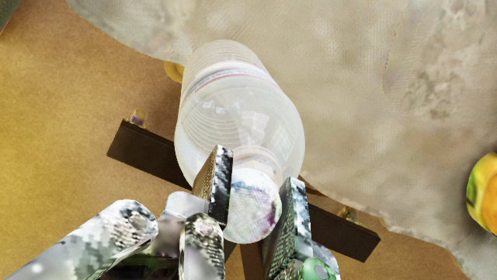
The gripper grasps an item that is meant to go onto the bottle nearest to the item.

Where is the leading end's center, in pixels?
(243, 199)
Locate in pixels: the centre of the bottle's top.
(253, 193)
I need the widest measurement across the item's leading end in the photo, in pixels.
70
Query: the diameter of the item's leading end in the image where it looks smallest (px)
62
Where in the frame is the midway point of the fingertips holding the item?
(248, 182)
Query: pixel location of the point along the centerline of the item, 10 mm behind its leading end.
(246, 213)
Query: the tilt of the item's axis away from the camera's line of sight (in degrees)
29
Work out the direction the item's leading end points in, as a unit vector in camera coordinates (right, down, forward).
[-0.11, -0.34, 0.93]
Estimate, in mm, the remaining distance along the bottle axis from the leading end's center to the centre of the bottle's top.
2.8 mm
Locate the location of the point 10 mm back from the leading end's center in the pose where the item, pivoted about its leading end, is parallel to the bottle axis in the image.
(246, 213)
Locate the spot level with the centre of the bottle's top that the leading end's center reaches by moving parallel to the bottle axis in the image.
(242, 196)
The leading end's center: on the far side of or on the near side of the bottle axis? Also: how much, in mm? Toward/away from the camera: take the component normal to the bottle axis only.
0.2 mm to the far side
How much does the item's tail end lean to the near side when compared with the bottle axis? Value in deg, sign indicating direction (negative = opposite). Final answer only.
1
